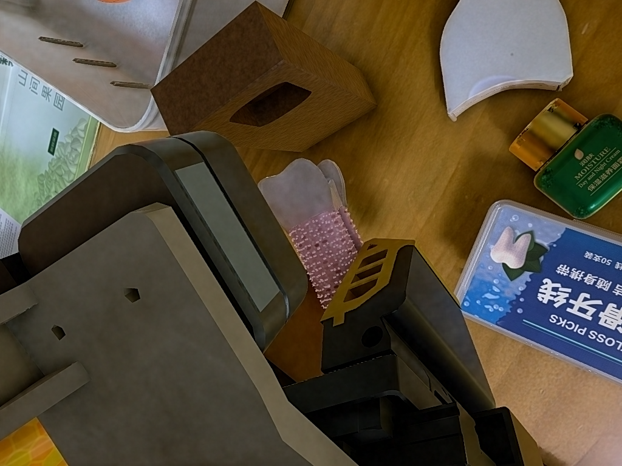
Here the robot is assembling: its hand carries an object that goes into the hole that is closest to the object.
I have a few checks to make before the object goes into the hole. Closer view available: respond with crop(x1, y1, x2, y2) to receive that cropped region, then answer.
crop(130, 0, 430, 300)
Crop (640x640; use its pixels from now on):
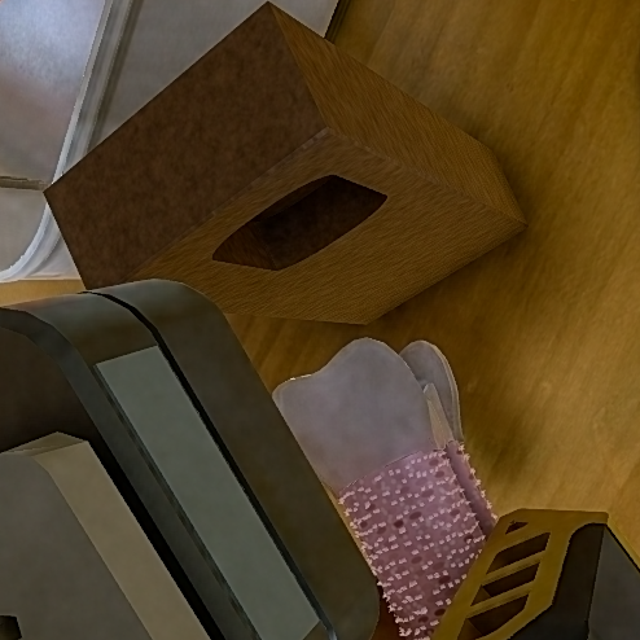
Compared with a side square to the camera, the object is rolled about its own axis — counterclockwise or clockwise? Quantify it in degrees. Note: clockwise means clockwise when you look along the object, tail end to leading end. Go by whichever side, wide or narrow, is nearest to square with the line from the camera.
23° counterclockwise
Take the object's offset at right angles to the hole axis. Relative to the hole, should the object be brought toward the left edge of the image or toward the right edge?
It should be brought toward the right edge.
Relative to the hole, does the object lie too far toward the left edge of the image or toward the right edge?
It lies too far toward the left edge.
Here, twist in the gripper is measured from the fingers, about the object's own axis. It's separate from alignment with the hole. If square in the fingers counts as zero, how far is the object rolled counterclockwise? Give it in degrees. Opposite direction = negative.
-1
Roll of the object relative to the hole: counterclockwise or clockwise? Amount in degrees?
1° clockwise
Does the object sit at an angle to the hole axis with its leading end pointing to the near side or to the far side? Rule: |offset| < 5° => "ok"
ok
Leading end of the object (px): (350, 361)
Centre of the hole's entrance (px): (301, 227)
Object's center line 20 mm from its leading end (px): (393, 454)
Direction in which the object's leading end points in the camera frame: [-0.42, -0.91, 0.05]
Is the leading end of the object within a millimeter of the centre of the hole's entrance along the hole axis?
No
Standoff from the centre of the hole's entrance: 27.4 mm
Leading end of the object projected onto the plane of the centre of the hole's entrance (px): (292, 235)
